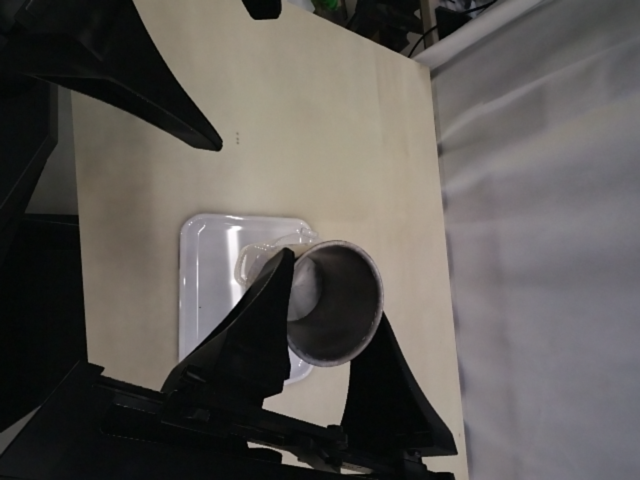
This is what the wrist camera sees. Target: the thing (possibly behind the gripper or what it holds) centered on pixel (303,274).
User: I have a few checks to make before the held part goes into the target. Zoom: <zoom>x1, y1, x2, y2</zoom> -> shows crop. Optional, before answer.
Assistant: <zoom>150, 140, 380, 370</zoom>
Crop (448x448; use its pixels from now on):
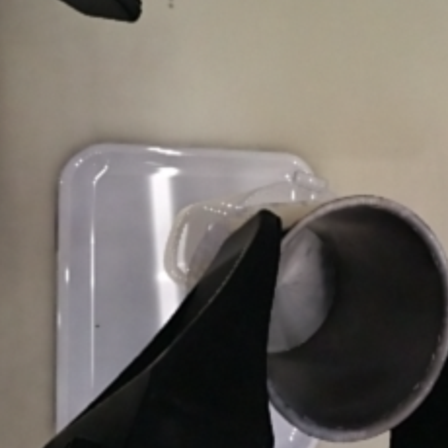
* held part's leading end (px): (266, 281)
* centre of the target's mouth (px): (299, 262)
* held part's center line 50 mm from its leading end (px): (319, 299)
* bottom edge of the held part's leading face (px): (246, 362)
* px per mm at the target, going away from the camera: 1.9
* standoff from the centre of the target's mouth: 3.9 mm
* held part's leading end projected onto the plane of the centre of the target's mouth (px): (263, 280)
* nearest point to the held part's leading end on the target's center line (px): (302, 263)

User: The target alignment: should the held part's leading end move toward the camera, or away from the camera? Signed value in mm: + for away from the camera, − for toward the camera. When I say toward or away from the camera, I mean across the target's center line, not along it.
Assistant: 15.2

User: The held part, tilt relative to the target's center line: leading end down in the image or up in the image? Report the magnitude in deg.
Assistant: up, 1°

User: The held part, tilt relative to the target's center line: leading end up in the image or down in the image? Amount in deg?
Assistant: up, 1°

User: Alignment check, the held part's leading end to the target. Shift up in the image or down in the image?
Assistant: up

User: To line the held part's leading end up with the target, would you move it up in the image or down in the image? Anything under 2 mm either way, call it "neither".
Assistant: up
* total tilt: 1°
